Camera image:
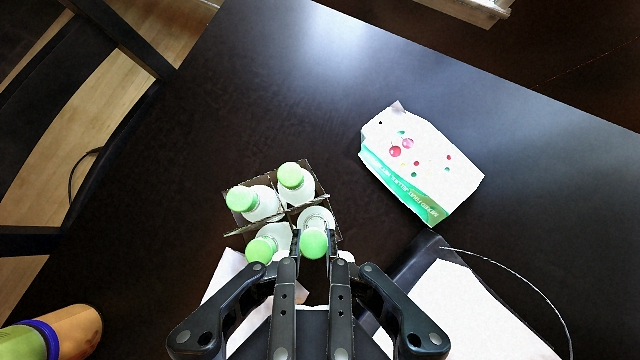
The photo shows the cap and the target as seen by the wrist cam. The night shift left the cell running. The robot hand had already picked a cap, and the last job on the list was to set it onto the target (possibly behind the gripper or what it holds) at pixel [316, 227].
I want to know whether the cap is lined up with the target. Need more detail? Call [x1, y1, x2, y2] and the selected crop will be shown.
[250, 180, 350, 280]
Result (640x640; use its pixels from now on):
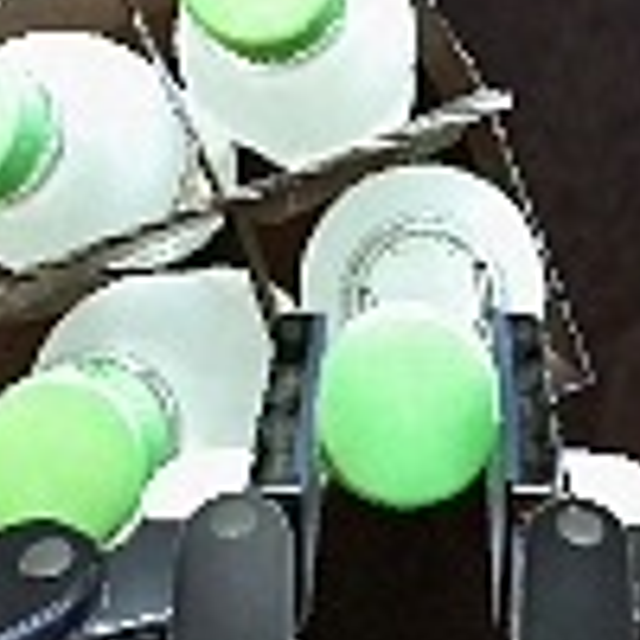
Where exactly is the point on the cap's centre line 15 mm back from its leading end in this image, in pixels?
(406,404)
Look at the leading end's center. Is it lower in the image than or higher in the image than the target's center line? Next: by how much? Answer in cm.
Lower, 1.22 cm
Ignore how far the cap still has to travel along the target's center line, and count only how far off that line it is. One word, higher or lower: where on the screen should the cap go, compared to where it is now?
higher
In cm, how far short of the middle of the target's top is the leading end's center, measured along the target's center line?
Can't tell exactly when looking along the axis: roughly 0.00 to 1.00 cm. A look from the side would help.
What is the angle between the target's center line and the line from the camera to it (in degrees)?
2.7°
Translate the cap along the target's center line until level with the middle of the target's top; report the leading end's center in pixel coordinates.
(407,390)
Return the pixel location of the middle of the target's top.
(428,304)
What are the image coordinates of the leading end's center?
(407,393)
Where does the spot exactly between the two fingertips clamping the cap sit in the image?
(408,369)
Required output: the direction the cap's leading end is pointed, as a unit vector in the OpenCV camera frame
[-0.03, 0.20, 0.98]
